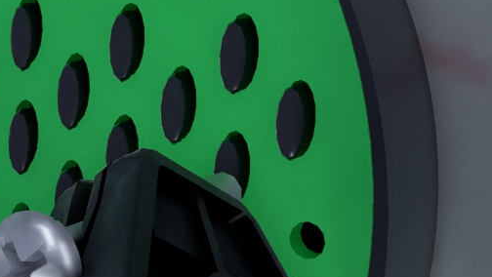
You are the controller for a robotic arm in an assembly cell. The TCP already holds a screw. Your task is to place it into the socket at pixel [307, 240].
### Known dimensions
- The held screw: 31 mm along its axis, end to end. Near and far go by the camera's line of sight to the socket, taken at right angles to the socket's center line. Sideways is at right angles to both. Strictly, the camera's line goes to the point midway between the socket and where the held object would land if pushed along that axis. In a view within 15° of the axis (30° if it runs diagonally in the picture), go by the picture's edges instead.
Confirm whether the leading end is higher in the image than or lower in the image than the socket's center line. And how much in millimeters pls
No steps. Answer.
higher, 7.7 mm
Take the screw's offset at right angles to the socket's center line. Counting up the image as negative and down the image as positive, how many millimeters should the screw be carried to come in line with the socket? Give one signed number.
+7.7 mm
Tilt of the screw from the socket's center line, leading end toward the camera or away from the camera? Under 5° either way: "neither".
neither
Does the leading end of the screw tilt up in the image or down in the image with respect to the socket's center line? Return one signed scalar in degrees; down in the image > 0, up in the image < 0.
-1
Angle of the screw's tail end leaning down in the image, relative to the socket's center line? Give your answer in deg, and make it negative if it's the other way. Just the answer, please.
+1
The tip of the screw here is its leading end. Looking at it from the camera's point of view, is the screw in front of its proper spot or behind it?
front
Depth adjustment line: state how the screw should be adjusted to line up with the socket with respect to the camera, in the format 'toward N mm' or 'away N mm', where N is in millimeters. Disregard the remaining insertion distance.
away 6.6 mm
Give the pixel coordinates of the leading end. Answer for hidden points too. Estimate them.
(222, 192)
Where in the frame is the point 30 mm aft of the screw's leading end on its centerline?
(30, 268)
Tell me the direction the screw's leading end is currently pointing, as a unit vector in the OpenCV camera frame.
[0.49, -0.14, 0.86]
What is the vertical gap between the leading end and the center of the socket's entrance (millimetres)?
25.6 mm
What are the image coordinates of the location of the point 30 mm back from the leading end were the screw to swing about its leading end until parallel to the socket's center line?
(23, 263)
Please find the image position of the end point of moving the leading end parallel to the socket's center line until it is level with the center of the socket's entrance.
(328, 155)
